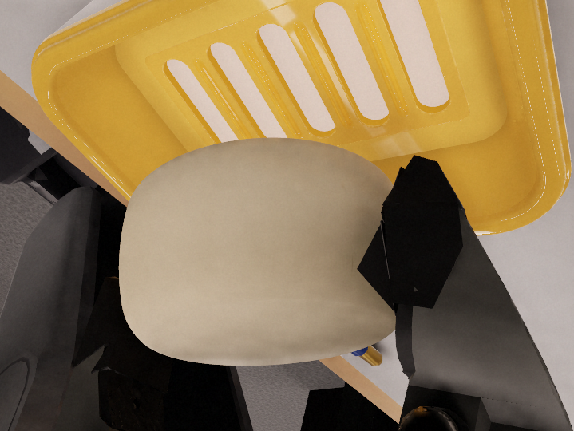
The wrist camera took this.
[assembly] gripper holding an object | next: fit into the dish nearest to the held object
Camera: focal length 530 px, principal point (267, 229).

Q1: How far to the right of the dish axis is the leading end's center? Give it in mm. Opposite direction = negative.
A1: 2.1

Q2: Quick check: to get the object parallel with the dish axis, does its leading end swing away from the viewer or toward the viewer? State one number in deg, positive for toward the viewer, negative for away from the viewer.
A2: -6

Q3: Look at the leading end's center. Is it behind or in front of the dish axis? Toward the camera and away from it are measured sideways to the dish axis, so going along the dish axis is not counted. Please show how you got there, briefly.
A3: Leading end at (262, 209), dish at (276, 147)
Gap along the axis ≈ 17.8 mm
Pushed straight in, it lands at (280, 160)
Its miss has a component of 10.4 px away from the viewer
Scale that way ≈ 2.57 px/mm
Offset = 10.4 / 2.57 = 4.0 mm
Final answer: Behind

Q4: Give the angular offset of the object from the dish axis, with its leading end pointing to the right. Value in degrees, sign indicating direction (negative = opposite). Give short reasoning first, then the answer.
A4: Leading end at (262, 209)
30 mm back along its center line: (269, 325)
If it were straight, that would be at (226, 313)
The difference has a component of 45.7 px to the right
At about 4.48 px/mm, that's 45.7 / 4.48 = 10.2 mm
Its rear end leans asin(10.2 / 30) = 20° that way, so its leading end points to the left
Final answer: -20
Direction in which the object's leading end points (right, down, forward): [-0.05, -0.89, 0.45]
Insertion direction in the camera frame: [0.26, -0.78, 0.57]
